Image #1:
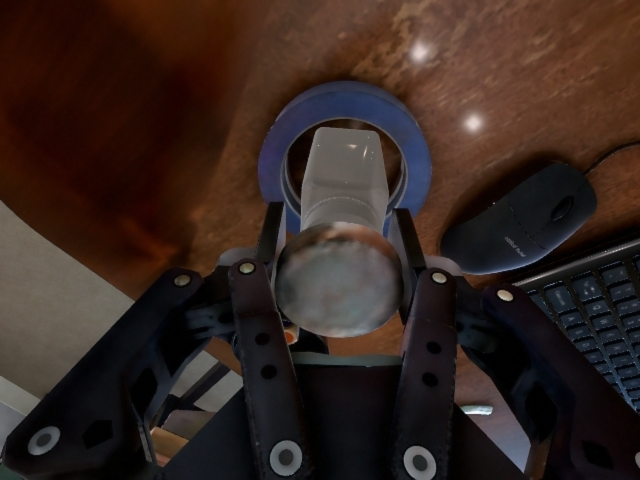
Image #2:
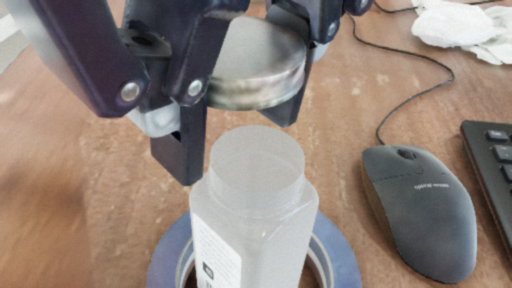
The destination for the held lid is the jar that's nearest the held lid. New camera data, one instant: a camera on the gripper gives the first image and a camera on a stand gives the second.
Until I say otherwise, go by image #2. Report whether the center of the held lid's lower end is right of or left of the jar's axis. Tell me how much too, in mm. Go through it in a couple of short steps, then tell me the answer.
Leading end at [237, 71], jar at [257, 155]
Gap along the axis ≈ 32.2 mm
Pushed straight on, it lands at [235, 142]
Its miss has a component of 22.8 px left
Scale that way ≈ 2.58 px/mm
Offset = 22.8 / 2.58 = 8.8 mm
Answer: Left, 8.8 mm
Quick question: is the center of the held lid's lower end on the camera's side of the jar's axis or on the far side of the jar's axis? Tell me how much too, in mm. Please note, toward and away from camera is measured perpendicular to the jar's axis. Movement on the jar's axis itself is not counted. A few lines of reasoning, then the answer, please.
Image #2: leading end at [237, 71], jar at [257, 155]
Image #1: leading end at [338, 274], jar at [340, 247]
Let g be the gap along the axis, d the offset away from image #2's camera, and s the offset to the right in image #2
s ≈ -8.8 mm
In image #2 it looks 27.7 mm out along the axis: 0.72 g + 0.7 d + 0.03 s = 27.7
In image #1 it looks 9.7 mm out along the axis: 0.59 g - 0.53 d + 0.61 s = 9.7
Solving: g = 31.9 mm, d = 7.1 mm
Answer: Far side, 7.1 mm
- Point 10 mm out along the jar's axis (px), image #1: [340, 261]
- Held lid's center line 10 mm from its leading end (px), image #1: [338, 293]
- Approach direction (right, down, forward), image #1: [0.07, -0.57, 0.82]
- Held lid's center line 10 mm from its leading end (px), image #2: [237, 44]
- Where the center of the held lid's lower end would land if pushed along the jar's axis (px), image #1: [340, 226]
